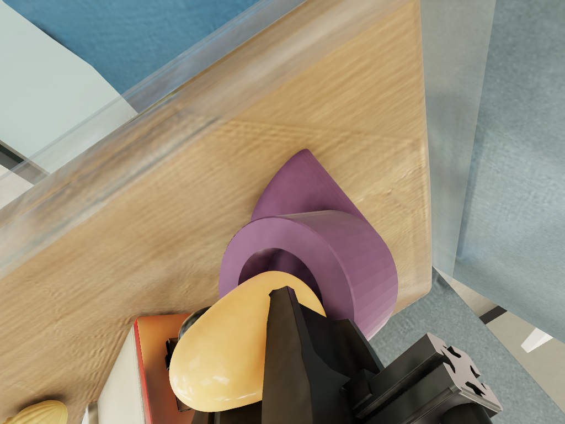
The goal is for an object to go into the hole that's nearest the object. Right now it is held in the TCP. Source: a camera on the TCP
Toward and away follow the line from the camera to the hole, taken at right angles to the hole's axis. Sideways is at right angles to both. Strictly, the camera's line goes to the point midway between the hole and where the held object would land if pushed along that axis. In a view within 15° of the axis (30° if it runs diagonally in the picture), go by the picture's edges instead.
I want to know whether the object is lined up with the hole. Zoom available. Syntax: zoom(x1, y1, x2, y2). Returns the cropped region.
zoom(120, 154, 390, 424)
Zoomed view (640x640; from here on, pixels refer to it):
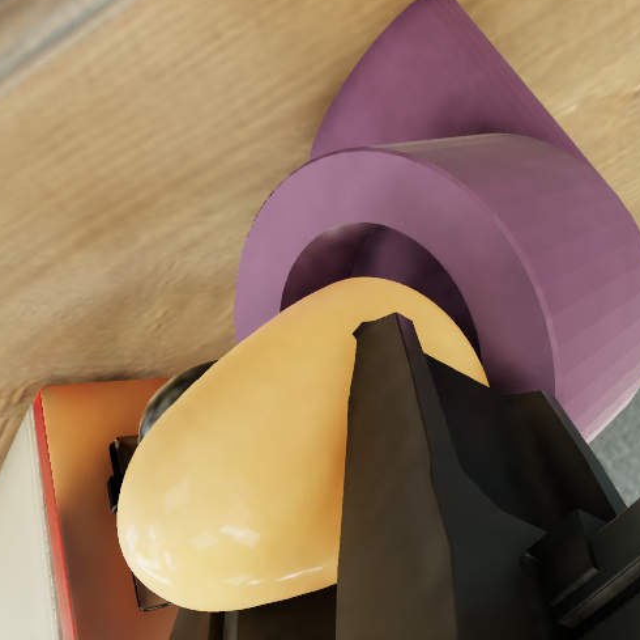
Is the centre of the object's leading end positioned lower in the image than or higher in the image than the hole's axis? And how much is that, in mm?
7.7 mm lower
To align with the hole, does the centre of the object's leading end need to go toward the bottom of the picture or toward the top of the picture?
Up
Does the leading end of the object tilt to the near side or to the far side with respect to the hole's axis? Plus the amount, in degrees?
5° to the far side
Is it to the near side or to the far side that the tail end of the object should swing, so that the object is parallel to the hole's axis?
Far side
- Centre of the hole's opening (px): (370, 347)
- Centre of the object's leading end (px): (384, 402)
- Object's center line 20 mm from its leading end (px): (298, 452)
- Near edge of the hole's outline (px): (463, 298)
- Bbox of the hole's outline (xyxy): [279, 221, 481, 474]
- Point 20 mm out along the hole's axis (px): (277, 390)
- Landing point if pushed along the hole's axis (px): (391, 398)
